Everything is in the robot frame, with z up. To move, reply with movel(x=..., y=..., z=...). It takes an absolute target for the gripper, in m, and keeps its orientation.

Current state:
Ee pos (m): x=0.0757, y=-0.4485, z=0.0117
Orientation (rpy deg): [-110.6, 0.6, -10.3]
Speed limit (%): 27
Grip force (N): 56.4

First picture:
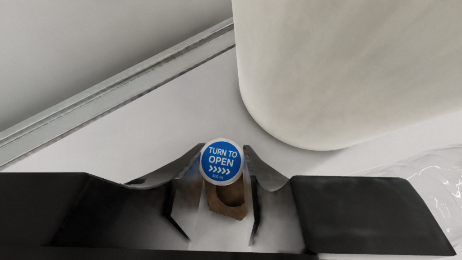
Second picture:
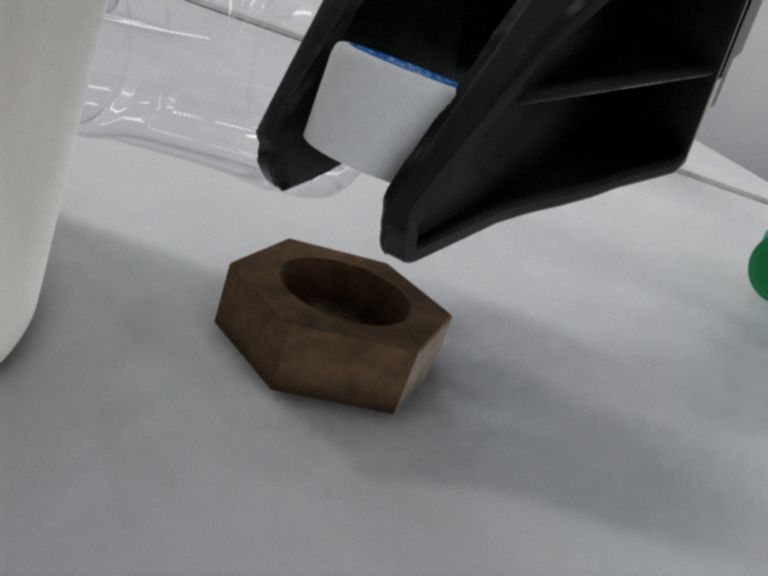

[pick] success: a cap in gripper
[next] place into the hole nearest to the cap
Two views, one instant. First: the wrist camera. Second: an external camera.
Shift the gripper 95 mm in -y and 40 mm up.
movel(x=0.0757, y=-0.5435, z=0.0517)
